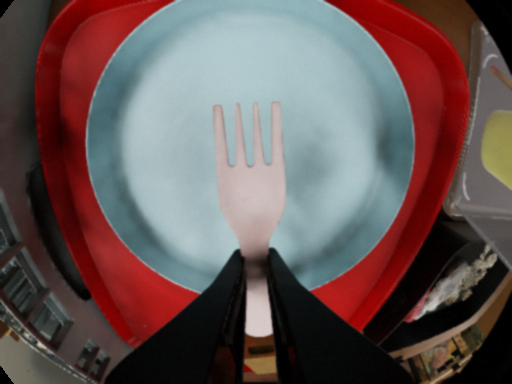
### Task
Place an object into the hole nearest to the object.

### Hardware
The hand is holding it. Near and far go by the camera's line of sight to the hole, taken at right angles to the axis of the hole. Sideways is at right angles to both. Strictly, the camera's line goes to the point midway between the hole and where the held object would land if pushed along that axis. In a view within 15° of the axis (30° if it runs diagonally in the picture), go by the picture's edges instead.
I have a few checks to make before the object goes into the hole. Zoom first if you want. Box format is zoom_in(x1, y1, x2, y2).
zoom_in(170, 264, 290, 384)
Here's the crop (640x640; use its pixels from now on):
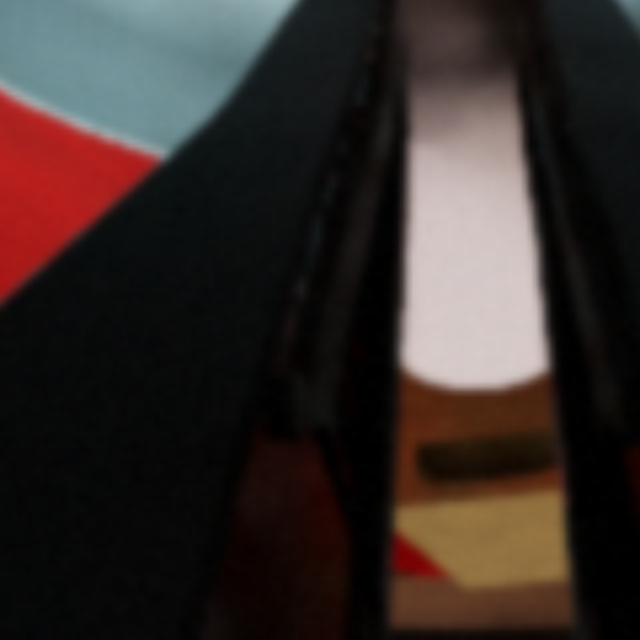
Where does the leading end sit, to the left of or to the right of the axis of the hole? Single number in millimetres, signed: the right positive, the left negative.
6.2
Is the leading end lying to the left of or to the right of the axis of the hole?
right
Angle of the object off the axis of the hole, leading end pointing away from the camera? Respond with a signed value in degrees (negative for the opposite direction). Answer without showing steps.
11
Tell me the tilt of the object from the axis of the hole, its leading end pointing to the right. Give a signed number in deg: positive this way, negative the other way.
-11
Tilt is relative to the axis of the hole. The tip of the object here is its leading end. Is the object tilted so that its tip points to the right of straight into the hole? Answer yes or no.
no
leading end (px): [481, 380]
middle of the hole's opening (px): [490, 458]
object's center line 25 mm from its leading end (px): [476, 310]
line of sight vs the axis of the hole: 27 deg
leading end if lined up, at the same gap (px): [446, 404]
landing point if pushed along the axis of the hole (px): [521, 436]
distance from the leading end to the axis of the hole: 6.2 mm
